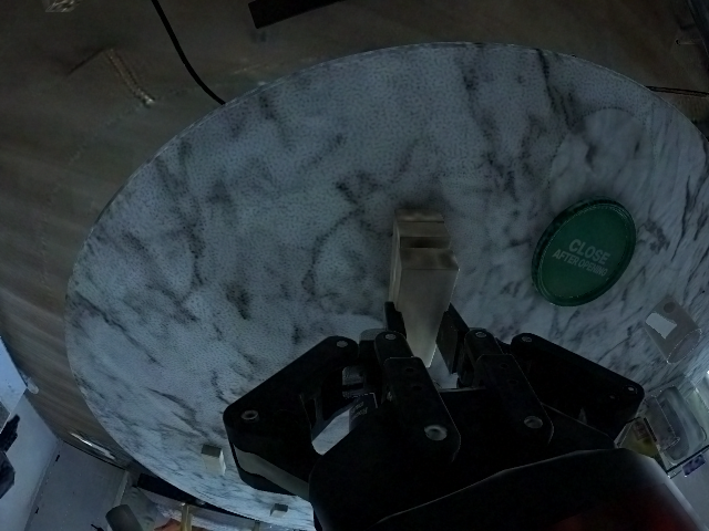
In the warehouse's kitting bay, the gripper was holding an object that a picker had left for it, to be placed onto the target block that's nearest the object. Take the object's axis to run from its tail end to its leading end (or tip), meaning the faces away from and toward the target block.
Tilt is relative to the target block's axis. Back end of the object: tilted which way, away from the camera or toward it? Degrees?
Away from the camera, 5°
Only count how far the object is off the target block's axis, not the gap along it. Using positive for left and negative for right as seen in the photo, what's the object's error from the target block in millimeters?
+2.3 mm
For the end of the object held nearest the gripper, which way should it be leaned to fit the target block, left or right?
right
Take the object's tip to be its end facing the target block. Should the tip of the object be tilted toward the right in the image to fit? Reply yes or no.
no
